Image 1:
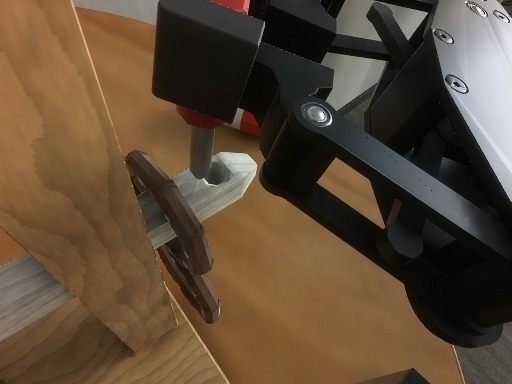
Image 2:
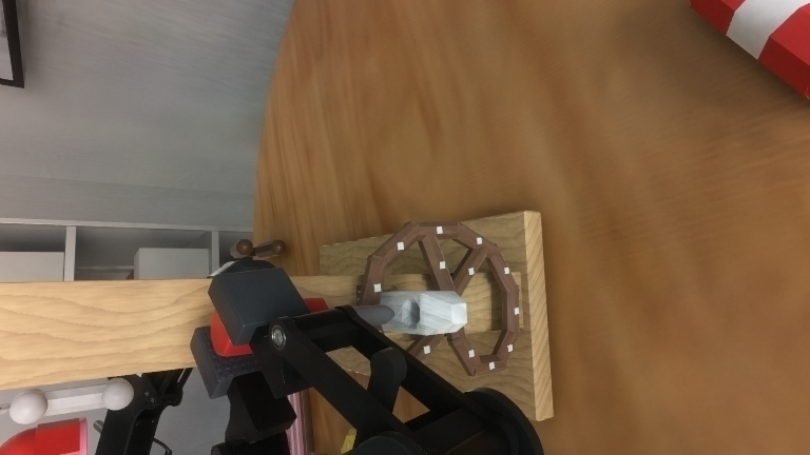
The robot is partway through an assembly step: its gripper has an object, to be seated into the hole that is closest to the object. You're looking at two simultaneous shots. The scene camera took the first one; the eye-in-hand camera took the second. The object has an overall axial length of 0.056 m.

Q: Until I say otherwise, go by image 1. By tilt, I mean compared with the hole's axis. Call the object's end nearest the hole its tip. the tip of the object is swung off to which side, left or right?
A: left
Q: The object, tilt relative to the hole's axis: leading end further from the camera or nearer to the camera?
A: nearer
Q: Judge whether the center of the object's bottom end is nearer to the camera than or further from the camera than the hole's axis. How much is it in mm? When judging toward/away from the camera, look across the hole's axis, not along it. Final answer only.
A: nearer, 3.3 mm
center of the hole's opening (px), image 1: (214, 173)
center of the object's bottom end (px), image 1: (199, 176)
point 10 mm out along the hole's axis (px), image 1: (215, 154)
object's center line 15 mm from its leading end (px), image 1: (202, 143)
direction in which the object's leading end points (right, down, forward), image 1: [-0.18, 0.58, 0.80]
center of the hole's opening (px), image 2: (410, 313)
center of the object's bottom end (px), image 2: (392, 313)
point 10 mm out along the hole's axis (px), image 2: (384, 315)
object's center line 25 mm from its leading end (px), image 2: (326, 319)
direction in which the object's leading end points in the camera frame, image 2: [0.76, 0.04, 0.65]
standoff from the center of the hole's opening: 3.0 mm
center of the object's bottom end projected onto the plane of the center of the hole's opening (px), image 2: (400, 312)
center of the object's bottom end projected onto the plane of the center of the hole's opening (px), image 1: (199, 182)
